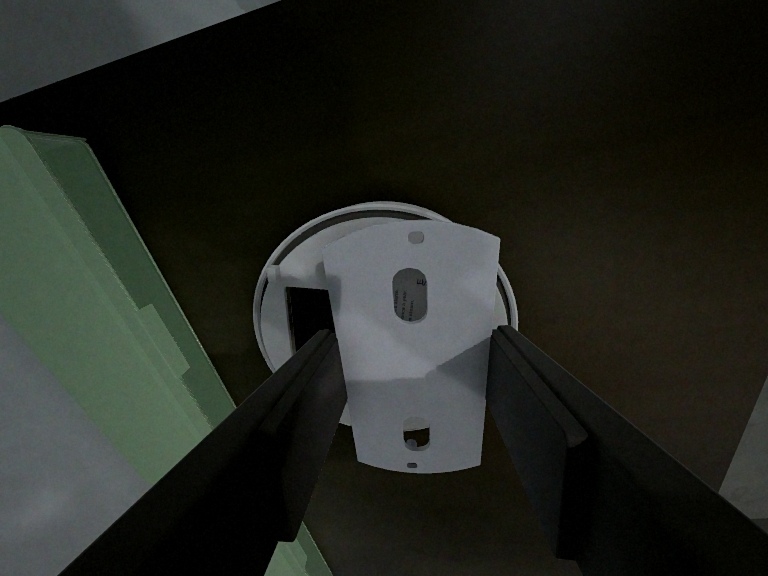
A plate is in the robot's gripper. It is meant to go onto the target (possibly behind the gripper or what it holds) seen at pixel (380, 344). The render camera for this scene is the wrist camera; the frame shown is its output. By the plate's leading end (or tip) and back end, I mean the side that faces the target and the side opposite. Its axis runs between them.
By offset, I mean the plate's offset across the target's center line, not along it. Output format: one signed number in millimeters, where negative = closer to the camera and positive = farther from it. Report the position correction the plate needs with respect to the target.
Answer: 6
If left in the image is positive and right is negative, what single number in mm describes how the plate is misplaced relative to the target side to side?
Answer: -12 mm
